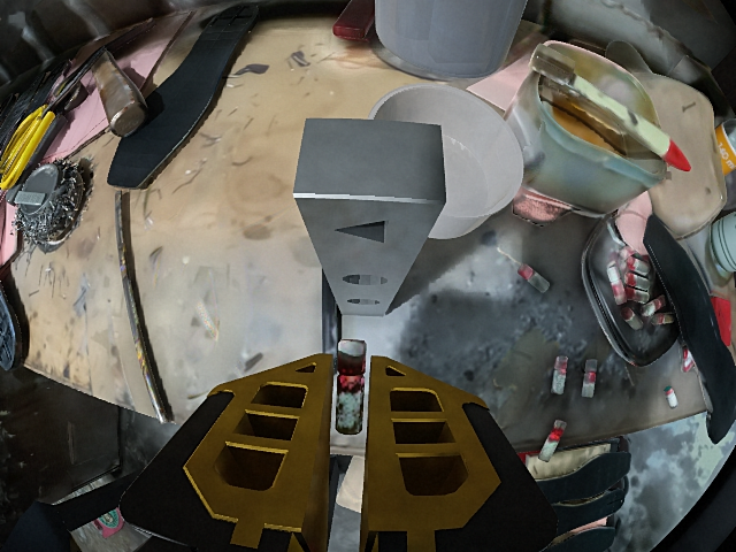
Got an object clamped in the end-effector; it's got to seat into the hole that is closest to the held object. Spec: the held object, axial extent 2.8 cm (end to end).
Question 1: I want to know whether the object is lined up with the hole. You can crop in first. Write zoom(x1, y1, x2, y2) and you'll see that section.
zoom(230, 240, 480, 490)
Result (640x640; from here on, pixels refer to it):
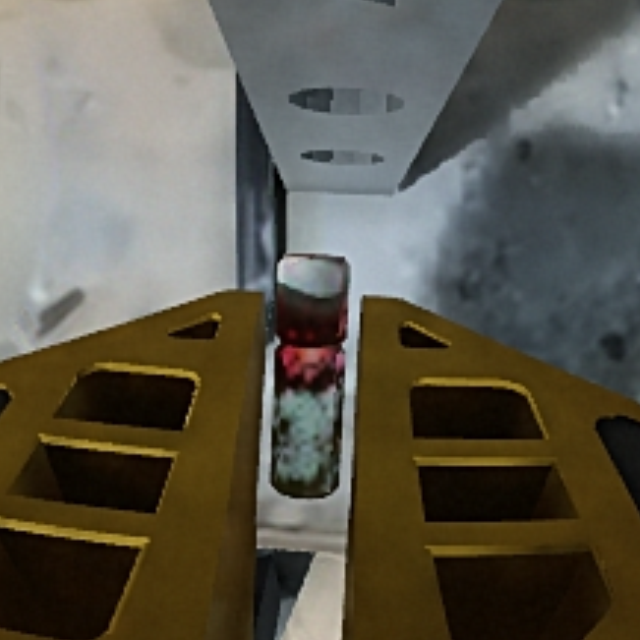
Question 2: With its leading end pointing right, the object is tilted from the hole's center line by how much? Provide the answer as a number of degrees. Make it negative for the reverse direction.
0
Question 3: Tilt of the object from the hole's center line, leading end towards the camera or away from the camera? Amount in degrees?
Towards, 7 degrees
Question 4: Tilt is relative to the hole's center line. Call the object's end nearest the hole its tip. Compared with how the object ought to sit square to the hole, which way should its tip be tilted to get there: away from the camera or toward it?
Away from the camera
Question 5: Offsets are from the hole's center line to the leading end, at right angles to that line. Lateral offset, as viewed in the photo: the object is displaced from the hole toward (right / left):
Left
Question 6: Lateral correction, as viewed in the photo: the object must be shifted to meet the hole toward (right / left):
Right
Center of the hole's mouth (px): (346, 102)
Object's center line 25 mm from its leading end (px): (305, 464)
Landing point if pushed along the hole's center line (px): (323, 96)
